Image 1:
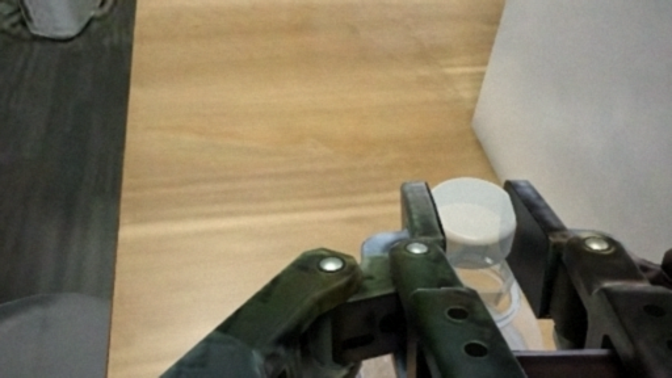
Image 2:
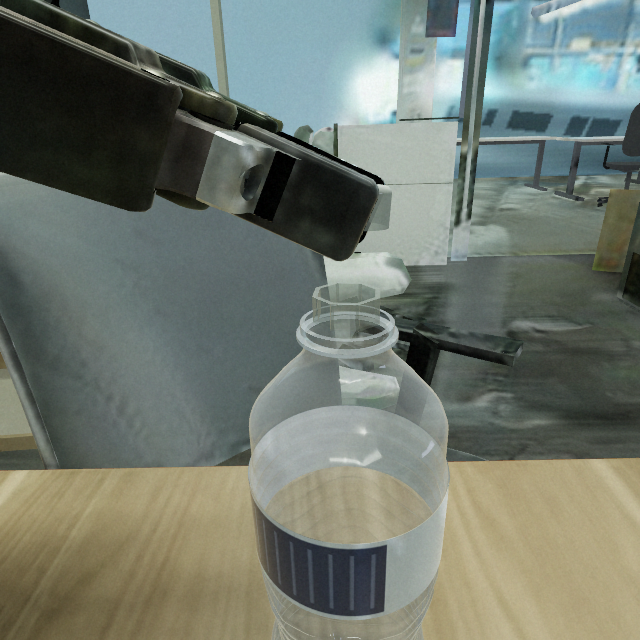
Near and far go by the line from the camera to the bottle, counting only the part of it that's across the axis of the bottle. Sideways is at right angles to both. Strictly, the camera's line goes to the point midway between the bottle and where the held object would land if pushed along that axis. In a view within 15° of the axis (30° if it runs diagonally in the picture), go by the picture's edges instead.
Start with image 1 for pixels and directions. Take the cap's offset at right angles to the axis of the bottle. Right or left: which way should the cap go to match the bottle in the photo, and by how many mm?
Right, 8 mm
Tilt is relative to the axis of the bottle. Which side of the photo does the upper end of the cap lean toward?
The left.
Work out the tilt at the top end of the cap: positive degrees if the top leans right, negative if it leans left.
-6°
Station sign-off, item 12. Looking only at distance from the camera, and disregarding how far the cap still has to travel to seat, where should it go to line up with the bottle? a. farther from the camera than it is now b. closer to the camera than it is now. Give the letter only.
a
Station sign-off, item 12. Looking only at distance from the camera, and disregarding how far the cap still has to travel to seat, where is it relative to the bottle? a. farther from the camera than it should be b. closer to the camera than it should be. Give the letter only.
b
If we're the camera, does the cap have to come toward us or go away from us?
away from us
